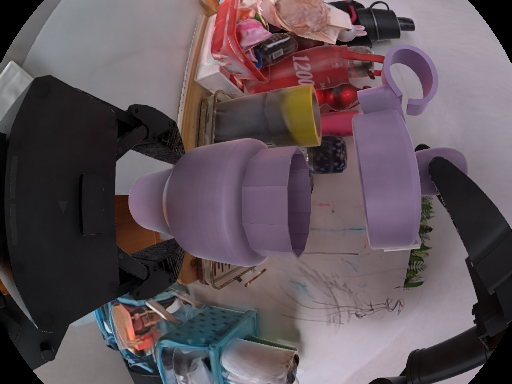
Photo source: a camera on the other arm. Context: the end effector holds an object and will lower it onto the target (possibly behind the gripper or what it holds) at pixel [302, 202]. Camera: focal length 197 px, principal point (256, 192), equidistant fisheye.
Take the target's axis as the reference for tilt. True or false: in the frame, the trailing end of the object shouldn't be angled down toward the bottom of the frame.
False

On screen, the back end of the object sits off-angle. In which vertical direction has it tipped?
Up

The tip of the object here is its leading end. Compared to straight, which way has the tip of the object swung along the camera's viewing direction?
Away from the camera

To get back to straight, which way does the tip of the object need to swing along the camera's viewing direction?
Toward the camera

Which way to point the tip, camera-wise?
Toward the camera.

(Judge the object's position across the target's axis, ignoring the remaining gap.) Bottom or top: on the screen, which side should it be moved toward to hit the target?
bottom

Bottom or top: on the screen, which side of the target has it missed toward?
top
